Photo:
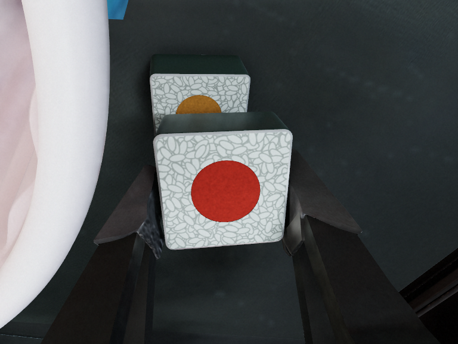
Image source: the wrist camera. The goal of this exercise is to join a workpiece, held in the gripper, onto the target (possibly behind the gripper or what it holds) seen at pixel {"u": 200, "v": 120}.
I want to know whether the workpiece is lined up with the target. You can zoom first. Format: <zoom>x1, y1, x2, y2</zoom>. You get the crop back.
<zoom>100, 10, 330, 240</zoom>
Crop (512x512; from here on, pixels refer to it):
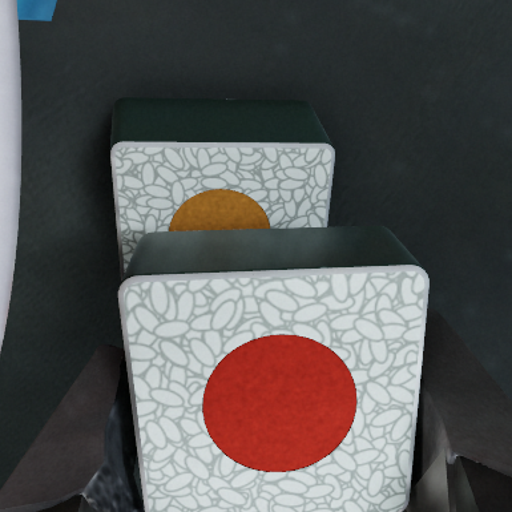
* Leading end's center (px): [270, 345]
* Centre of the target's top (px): [224, 245]
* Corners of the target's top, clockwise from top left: [107, 142], [339, 143], [317, 327], [124, 335]
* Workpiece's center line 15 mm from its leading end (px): [275, 387]
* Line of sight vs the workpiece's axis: 23 deg
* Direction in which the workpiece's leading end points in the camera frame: [-0.07, -0.40, 0.91]
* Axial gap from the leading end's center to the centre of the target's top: 23.9 mm
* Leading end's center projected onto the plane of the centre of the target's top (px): [251, 264]
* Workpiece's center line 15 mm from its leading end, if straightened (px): [285, 410]
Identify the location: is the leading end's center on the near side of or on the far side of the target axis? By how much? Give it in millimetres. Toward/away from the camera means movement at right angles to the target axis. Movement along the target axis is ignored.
5.0 mm to the far side
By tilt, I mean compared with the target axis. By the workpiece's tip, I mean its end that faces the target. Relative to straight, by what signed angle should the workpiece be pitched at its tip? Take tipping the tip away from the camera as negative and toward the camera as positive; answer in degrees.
+16°
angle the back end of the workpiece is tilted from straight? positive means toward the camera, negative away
+16°
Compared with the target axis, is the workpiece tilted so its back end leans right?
No
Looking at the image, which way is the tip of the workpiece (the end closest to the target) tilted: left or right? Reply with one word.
right
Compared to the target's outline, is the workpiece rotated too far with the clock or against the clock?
against
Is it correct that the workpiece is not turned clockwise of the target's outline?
Yes
